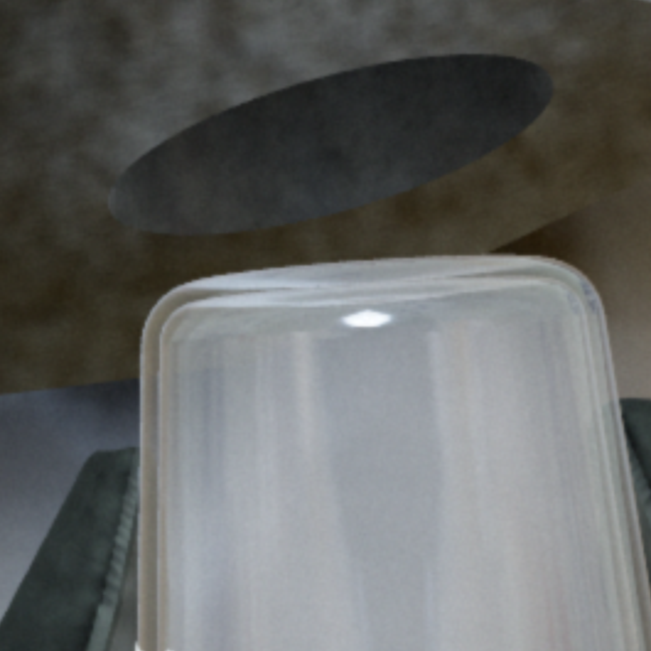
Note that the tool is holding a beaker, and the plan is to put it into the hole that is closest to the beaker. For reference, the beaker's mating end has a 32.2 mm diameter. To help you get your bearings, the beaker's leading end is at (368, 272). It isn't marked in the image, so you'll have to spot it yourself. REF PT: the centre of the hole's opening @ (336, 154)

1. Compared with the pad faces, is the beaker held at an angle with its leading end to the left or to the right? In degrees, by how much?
0°

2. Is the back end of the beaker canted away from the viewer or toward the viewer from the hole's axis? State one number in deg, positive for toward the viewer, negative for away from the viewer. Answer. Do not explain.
-7

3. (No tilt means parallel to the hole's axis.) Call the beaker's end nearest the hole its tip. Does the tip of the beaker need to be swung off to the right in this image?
No.

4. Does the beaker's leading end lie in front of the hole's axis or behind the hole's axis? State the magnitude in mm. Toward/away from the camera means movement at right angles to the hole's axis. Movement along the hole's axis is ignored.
3 mm behind

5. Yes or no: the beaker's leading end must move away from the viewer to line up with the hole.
No

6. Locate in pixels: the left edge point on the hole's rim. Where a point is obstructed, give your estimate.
(113, 216)

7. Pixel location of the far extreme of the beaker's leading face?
(375, 284)

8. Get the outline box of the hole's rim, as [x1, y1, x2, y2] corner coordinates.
[108, 54, 552, 234]

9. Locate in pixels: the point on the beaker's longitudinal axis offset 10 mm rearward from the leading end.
(380, 436)

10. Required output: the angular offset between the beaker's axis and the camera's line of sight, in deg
86

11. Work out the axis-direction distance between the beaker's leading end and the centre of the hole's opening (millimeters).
8

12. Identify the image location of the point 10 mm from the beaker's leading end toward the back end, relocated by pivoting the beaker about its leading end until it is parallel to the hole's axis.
(408, 431)

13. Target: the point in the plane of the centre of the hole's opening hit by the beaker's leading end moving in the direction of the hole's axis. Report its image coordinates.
(340, 164)

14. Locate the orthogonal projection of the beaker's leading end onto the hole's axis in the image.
(364, 265)
